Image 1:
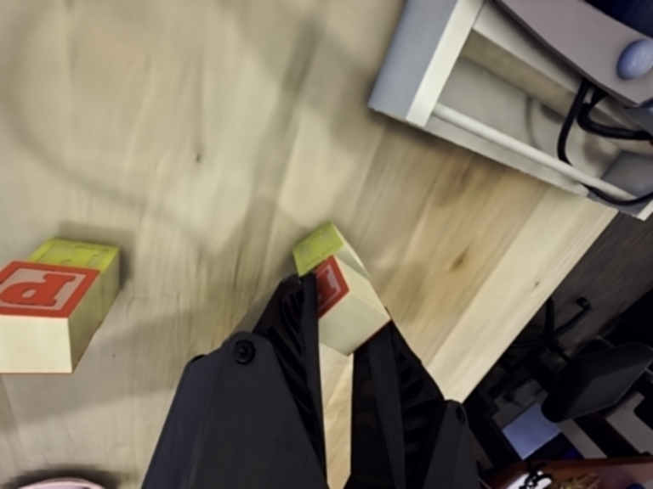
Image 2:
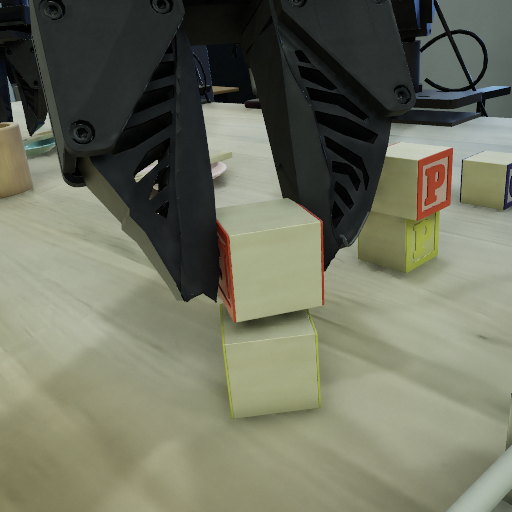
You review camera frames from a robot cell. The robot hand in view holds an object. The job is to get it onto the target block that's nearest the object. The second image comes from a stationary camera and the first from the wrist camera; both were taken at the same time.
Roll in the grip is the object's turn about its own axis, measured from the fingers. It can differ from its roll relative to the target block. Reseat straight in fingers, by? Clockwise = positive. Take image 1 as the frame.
-8°
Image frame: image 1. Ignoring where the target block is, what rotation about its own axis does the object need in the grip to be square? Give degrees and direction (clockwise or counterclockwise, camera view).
8° counterclockwise
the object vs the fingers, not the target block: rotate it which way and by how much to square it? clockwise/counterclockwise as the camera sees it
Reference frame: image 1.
counterclockwise, 8°
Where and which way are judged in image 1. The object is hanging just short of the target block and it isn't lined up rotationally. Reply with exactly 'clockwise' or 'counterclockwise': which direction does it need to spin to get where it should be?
clockwise
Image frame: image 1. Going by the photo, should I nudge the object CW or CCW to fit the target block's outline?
Nudge it 11° CW.
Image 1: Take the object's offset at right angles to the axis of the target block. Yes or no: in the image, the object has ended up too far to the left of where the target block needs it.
Yes
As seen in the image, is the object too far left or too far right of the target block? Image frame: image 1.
Too far left
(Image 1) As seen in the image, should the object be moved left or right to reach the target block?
Right
